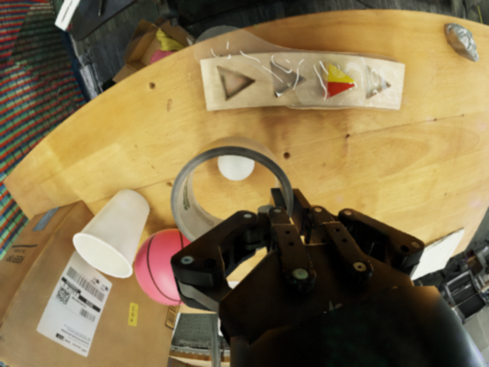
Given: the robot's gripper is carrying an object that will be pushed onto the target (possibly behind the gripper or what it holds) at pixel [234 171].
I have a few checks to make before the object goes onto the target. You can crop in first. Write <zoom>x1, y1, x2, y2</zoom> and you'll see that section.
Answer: <zoom>150, 120, 280, 250</zoom>
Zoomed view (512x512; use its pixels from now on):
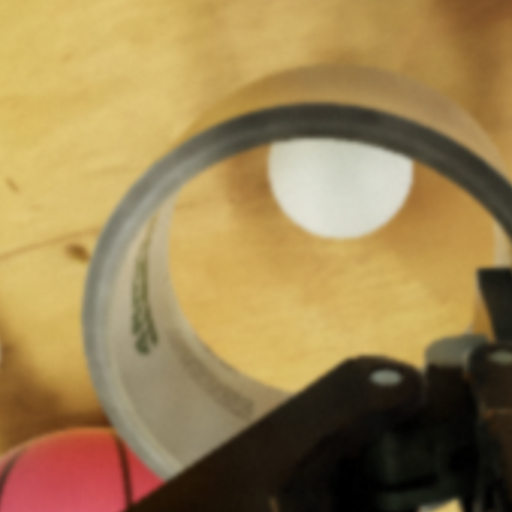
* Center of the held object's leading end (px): [327, 250]
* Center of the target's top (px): [335, 203]
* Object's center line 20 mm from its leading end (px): [322, 283]
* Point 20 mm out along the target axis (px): [328, 247]
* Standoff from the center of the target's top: 21 mm
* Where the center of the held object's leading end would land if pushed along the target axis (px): [334, 204]
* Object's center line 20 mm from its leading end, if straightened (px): [319, 303]
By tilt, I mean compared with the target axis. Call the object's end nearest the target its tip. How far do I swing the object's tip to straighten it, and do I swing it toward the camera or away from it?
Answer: 15°, toward the camera
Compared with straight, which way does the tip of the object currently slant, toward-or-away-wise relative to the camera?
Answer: Away from the camera
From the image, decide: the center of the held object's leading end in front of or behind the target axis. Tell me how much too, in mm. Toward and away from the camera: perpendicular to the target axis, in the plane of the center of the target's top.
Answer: 0 mm
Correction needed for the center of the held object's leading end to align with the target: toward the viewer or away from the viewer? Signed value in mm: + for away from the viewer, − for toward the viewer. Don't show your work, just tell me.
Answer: 0
